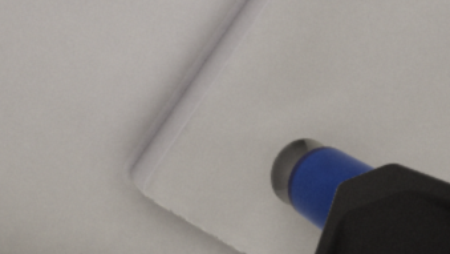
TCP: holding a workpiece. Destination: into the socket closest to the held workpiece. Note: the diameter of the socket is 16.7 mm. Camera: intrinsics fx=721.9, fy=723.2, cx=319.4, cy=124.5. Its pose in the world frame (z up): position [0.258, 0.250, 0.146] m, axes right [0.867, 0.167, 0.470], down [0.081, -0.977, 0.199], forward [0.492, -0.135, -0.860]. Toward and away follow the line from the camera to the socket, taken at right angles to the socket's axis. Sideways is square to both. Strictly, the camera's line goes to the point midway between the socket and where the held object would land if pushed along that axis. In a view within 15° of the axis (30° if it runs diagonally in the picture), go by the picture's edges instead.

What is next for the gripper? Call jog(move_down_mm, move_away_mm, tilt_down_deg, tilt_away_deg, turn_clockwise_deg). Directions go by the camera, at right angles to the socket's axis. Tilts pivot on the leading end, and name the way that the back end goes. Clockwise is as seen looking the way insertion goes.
jog(0.0, 8.2, -1, 0, 0)
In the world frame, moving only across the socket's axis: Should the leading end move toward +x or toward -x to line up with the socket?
+x
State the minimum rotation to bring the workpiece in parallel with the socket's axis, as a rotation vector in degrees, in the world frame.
[-1, 0, 0]
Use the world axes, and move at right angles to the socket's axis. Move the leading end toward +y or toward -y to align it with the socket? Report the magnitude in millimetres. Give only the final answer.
-y, 3.2 mm
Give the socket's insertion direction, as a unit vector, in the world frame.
[0.00, 0.00, -1.00]
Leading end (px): [320, 182]
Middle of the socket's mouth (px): [303, 172]
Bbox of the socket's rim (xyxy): [271, 139, 332, 205]
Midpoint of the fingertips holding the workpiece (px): [394, 205]
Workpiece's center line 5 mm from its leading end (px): [332, 189]
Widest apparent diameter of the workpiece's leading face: 76 px
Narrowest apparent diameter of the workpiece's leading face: 63 px
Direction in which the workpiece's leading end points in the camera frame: [-0.47, -0.22, 0.86]
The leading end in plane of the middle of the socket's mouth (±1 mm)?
No
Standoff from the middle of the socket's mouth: 21.8 mm
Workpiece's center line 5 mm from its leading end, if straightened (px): [332, 189]
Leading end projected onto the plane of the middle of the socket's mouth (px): [277, 158]
